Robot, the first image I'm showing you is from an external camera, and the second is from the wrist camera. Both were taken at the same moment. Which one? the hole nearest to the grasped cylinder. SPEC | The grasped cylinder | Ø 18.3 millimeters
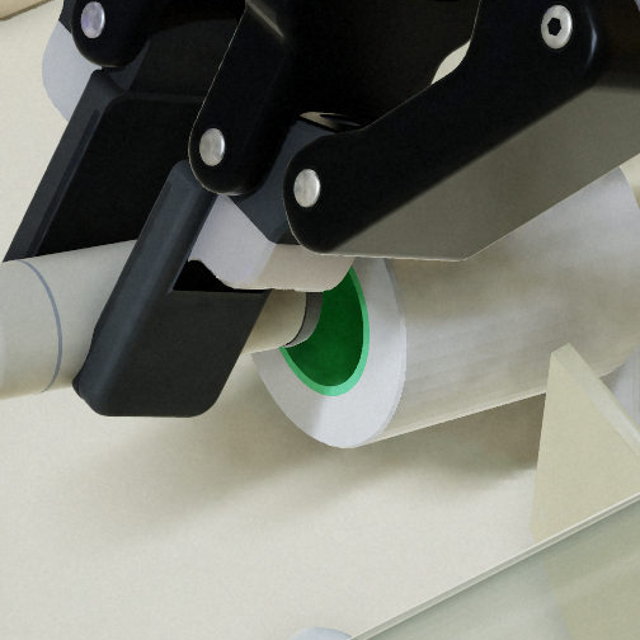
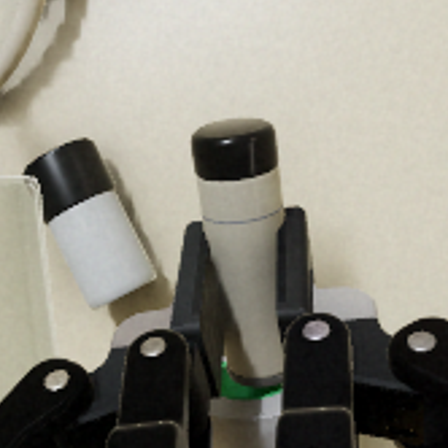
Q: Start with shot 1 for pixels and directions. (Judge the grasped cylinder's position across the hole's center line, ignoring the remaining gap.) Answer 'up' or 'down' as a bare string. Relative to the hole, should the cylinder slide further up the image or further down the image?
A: down
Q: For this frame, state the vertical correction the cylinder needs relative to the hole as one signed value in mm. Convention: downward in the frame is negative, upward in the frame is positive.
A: -5.2 mm
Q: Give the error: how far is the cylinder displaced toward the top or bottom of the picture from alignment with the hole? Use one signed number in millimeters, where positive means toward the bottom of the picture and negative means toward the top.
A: -5.2 mm
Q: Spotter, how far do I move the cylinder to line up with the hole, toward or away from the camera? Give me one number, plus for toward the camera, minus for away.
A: -1.3 mm
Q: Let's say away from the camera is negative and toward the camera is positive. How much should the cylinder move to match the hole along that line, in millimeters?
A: -1.3 mm
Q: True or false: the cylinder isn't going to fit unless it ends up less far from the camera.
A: False
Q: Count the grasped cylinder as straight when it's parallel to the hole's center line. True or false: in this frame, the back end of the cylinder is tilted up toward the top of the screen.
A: True
